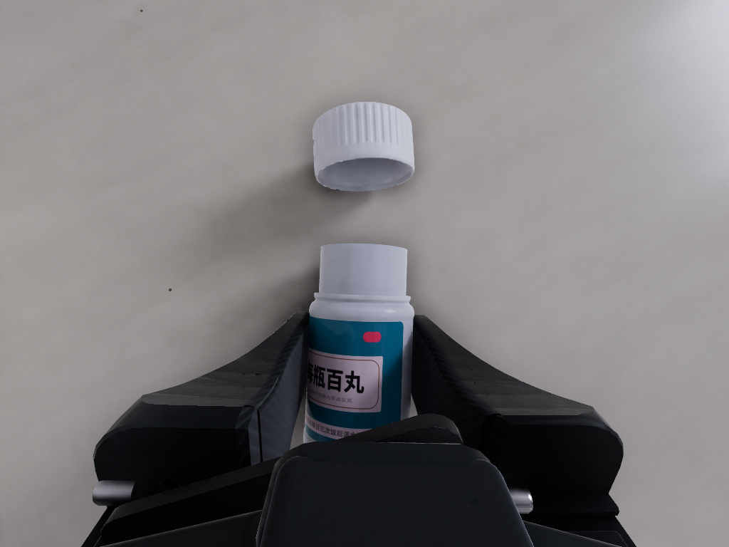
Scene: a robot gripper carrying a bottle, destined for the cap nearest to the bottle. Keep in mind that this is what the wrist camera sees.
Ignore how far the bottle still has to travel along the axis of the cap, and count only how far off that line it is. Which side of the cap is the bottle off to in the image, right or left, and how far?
Left, 2 mm
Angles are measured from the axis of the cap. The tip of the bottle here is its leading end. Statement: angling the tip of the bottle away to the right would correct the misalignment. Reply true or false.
false
